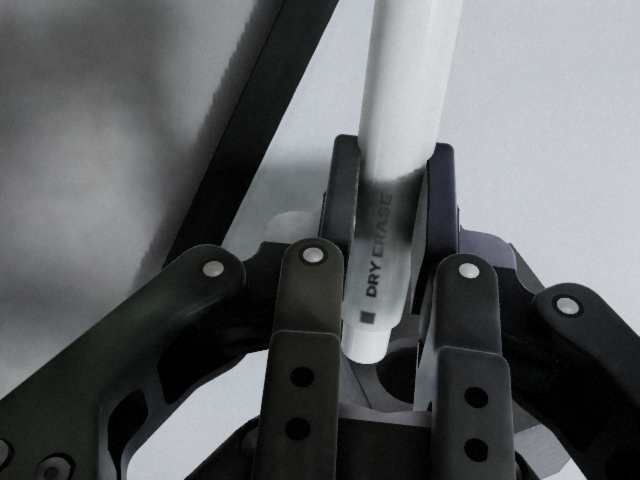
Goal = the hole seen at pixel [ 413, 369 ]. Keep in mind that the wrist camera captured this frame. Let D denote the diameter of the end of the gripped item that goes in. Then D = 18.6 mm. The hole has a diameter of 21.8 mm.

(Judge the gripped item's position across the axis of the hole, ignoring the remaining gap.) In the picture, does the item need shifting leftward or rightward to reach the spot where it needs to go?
It needs shifting rightward.
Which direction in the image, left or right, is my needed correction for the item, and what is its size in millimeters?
Right, 15.3 mm
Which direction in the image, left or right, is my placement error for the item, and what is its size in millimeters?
Left, 15.3 mm
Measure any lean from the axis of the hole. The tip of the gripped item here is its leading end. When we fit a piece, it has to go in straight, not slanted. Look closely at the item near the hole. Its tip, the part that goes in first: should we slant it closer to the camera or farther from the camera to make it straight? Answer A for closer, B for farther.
B
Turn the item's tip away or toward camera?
away
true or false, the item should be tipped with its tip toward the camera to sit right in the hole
false
